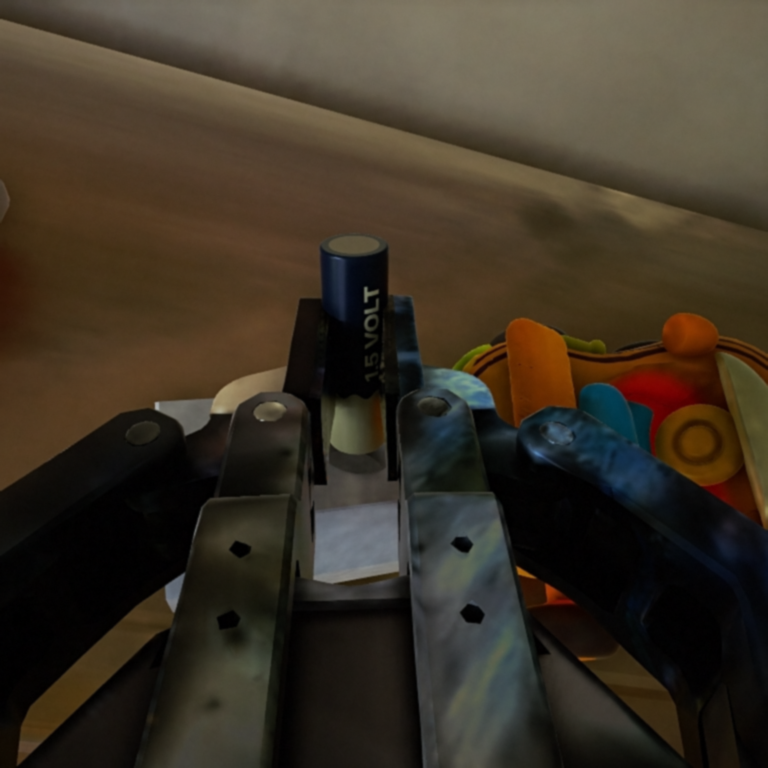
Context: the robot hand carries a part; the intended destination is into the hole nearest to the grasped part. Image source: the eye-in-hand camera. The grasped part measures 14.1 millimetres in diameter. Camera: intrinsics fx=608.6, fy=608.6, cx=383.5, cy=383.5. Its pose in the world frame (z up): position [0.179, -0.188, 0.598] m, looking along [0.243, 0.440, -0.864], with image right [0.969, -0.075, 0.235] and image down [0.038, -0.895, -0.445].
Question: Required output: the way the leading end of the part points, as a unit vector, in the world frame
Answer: [0.16, -0.51, -0.85]

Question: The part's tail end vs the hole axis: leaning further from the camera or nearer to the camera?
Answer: further

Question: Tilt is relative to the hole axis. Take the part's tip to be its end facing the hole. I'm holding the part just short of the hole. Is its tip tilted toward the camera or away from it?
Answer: Toward the camera.

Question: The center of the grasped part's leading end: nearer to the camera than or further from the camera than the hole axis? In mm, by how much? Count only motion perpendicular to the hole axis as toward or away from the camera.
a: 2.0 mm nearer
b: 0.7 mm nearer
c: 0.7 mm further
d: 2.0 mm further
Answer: b

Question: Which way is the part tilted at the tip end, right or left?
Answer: Right

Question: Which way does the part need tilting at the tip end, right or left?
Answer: Left

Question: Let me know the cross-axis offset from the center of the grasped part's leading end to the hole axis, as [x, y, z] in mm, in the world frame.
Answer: [0.2, 0.6, -0.3]
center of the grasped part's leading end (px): (357, 440)
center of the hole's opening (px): (356, 445)
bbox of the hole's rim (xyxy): [317, 419, 395, 474]
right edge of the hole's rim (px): (395, 453)
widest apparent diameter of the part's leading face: 56 px
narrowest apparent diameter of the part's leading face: 35 px
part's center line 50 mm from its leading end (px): (354, 246)
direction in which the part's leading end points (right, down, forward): [-0.01, 0.84, 0.55]
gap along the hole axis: 2.2 mm
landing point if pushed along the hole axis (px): (356, 447)
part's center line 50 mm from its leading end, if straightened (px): (396, 256)
